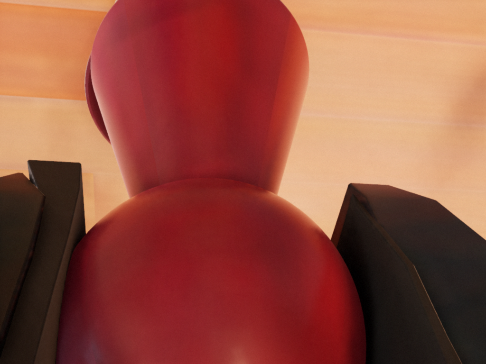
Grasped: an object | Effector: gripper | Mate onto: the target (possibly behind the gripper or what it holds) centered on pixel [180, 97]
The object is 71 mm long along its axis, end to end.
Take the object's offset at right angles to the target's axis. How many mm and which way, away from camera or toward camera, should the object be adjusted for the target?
11.3 mm away from the camera.
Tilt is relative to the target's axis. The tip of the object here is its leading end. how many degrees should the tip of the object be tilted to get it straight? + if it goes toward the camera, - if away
-6.1°
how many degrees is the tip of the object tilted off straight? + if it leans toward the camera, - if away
+6.1°
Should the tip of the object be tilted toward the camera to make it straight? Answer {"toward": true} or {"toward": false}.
{"toward": false}
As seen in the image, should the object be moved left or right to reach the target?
Left
